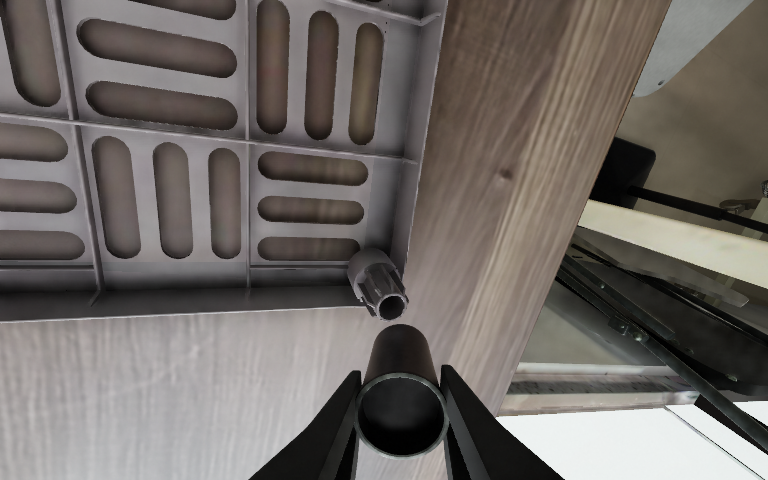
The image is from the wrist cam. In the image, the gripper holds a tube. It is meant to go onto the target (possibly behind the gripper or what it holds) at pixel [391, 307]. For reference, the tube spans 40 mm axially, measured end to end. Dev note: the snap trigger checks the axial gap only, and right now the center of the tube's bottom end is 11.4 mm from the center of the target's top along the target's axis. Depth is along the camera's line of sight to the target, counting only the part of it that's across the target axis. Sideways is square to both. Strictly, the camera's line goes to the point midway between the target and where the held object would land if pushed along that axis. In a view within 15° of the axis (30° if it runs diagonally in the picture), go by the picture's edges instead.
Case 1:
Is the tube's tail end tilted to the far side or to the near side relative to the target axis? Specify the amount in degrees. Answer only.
near side, 19 degrees
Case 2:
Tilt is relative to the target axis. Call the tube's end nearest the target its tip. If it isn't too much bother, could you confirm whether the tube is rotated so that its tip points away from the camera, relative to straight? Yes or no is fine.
Yes
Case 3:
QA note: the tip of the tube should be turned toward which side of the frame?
Left
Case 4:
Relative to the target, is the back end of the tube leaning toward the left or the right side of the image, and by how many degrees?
Toward the left side, 13 degrees
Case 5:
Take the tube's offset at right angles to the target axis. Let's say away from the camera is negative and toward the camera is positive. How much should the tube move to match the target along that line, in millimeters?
+11 mm
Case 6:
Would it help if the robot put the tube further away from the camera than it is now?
No
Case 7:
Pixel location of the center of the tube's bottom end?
[400, 348]
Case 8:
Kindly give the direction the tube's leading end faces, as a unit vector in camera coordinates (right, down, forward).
[0.05, -0.16, 0.99]
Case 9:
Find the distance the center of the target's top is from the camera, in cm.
13.9 cm
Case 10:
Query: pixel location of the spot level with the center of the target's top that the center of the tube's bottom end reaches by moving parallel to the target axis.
[391, 332]
